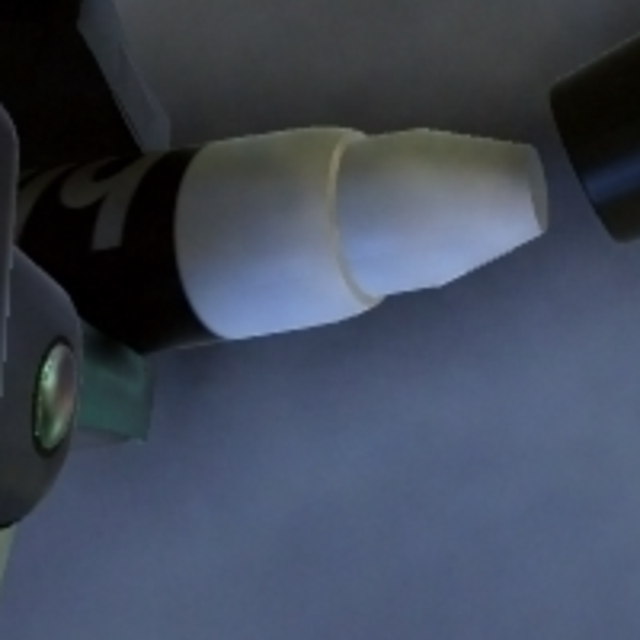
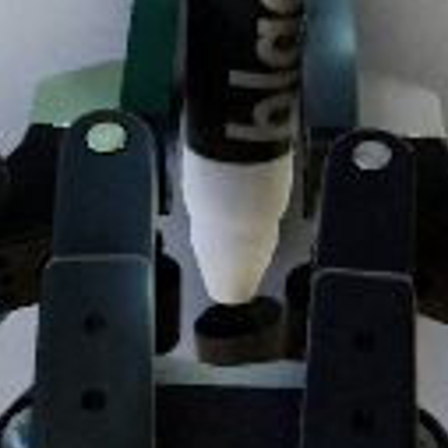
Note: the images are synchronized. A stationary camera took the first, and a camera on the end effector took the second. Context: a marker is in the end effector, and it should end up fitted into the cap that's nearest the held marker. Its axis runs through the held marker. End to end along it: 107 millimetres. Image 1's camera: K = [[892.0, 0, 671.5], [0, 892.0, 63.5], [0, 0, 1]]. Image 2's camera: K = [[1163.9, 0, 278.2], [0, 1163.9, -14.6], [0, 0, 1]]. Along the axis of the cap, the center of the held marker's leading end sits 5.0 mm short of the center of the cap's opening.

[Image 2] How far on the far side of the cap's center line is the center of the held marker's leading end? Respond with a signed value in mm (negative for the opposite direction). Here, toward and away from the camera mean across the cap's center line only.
0.1

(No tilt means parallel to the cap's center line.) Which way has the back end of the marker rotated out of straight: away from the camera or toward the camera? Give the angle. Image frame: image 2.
Toward the camera, 8°

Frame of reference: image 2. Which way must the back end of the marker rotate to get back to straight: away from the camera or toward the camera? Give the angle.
Away from the camera, 8°

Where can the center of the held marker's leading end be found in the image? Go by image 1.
(538, 188)

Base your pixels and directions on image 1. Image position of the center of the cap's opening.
(587, 164)

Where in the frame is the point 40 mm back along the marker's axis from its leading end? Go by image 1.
(112, 257)

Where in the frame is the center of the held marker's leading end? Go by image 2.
(231, 291)

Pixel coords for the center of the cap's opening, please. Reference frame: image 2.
(238, 317)

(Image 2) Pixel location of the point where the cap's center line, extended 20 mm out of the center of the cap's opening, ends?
(213, 210)

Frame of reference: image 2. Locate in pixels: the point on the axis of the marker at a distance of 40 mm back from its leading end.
(241, 74)

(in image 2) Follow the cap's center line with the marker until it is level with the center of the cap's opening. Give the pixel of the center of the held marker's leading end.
(237, 317)

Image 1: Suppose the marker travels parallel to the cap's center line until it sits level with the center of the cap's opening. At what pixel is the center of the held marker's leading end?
(587, 166)
